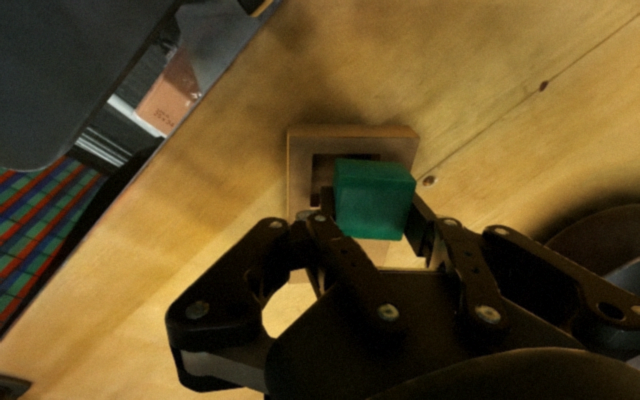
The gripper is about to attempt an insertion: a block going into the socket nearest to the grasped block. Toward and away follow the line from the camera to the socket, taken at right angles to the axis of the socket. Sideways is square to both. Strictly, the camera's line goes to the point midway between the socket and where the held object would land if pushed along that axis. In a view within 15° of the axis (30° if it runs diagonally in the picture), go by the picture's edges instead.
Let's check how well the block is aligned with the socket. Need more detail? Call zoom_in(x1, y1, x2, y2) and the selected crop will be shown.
zoom_in(310, 120, 490, 300)
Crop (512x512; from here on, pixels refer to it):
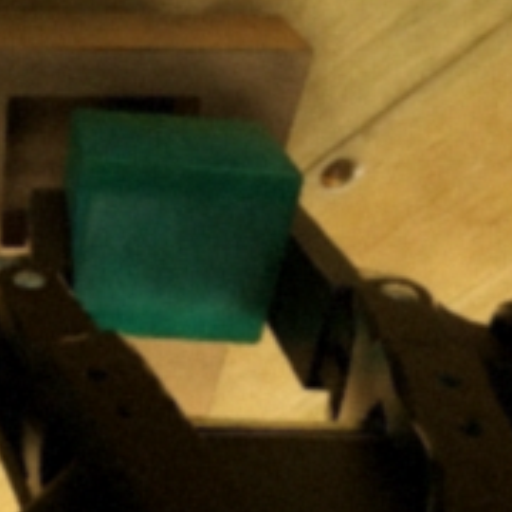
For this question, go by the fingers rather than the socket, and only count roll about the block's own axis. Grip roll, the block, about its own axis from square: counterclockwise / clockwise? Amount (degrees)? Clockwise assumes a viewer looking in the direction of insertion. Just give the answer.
2 degrees clockwise
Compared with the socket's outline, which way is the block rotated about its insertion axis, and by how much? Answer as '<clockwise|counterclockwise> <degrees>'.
clockwise 2
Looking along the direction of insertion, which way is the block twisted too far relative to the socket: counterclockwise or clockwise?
clockwise
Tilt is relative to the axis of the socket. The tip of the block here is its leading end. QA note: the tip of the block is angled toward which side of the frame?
Right
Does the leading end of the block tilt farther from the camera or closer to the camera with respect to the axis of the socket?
Farther
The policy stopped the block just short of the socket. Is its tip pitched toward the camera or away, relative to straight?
Its tip is pitched away from the camera.
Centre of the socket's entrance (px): [96, 176]
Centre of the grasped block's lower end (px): [154, 195]
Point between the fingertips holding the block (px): [155, 231]
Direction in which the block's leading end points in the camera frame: [-0.03, -0.47, 0.88]
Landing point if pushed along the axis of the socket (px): [142, 169]
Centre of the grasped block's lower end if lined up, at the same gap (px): [106, 203]
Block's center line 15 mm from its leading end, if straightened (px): [174, 238]
